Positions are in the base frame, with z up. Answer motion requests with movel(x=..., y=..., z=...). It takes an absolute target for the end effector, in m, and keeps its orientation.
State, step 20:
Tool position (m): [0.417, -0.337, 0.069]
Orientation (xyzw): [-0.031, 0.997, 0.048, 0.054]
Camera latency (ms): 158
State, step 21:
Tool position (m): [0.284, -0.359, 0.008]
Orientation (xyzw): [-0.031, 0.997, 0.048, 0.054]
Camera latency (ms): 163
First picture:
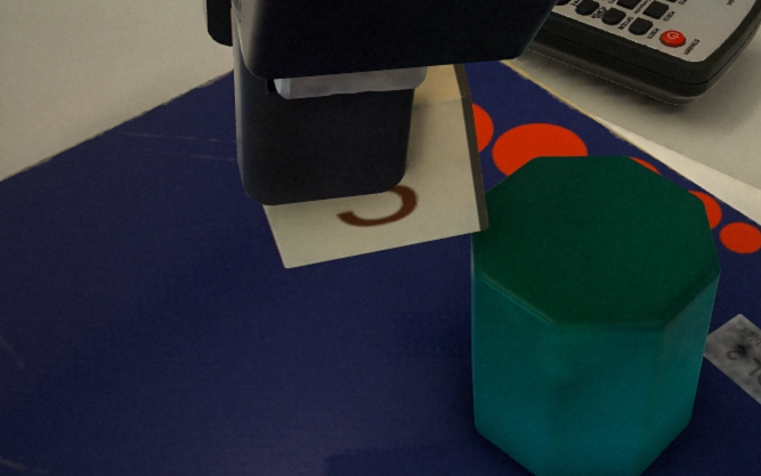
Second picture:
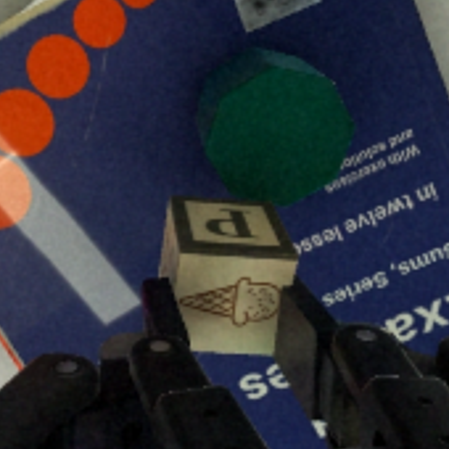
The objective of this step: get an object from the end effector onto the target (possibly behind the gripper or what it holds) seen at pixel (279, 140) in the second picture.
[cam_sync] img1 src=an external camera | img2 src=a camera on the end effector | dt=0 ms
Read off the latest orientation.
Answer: [-0.031, 0.997, 0.048, 0.054]
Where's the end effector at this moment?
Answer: [0.284, -0.359, 0.008]
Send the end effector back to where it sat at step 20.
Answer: movel(x=0.417, y=-0.337, z=0.069)
